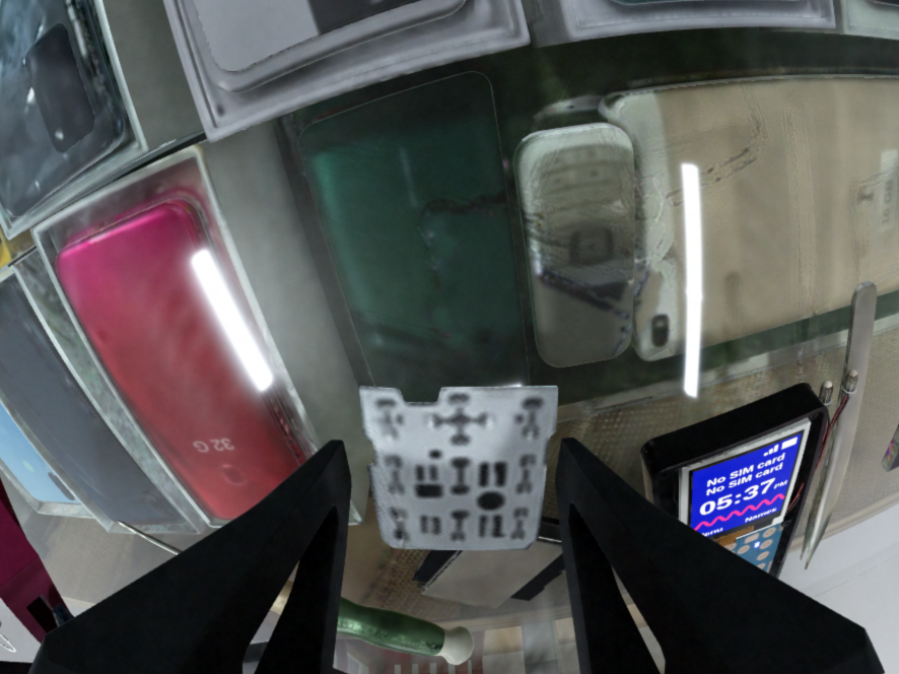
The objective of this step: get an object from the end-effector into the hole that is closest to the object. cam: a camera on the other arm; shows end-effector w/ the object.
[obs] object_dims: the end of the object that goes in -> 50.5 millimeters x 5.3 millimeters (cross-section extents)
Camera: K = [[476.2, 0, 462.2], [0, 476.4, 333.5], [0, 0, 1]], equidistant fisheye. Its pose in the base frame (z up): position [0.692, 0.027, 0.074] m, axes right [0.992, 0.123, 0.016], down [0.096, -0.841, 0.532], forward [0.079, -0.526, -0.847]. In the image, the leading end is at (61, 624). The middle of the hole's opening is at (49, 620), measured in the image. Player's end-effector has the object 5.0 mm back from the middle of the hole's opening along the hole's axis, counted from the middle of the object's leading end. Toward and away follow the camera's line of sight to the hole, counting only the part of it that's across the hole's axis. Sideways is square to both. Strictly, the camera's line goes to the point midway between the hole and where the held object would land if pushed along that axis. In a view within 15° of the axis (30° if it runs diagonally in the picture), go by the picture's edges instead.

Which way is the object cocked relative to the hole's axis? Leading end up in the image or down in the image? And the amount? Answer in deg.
Down, 5°
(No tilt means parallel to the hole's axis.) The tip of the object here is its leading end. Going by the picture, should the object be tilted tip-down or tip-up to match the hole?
tip-up
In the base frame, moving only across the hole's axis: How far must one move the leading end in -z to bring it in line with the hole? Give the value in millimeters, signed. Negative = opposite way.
-3.4
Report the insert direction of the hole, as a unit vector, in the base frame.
[-0.86, 0.32, -0.39]
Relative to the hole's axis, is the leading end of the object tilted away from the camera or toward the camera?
Toward
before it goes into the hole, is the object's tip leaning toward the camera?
yes
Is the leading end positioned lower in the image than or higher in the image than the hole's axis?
Higher
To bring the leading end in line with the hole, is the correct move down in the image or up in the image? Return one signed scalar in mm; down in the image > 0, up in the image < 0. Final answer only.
3.7
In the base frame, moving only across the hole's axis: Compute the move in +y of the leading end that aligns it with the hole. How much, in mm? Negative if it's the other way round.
0.1
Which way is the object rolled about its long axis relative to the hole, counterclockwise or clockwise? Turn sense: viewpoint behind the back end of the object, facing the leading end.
Clockwise
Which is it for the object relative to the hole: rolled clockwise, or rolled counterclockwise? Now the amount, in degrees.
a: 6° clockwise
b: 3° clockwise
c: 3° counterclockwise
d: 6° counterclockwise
a
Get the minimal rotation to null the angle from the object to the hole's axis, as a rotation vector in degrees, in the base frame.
[-2, -5, 1]
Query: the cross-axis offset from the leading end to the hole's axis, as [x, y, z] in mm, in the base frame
[-1.5, 0.1, 3.4]
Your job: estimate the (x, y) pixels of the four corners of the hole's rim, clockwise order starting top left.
(26, 607), (42, 593), (68, 631), (55, 643)
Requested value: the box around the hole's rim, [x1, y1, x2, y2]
[26, 593, 68, 643]
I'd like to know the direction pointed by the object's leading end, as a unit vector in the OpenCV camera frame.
[-0.84, -0.54, 0.00]
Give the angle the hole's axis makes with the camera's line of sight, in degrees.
69°
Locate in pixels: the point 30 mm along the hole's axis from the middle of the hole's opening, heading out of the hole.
(93, 670)
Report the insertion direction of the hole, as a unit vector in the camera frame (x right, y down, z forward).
[-0.82, -0.56, 0.09]
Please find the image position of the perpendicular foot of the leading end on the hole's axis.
(56, 629)
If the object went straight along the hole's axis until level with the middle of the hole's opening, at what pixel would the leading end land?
(54, 616)
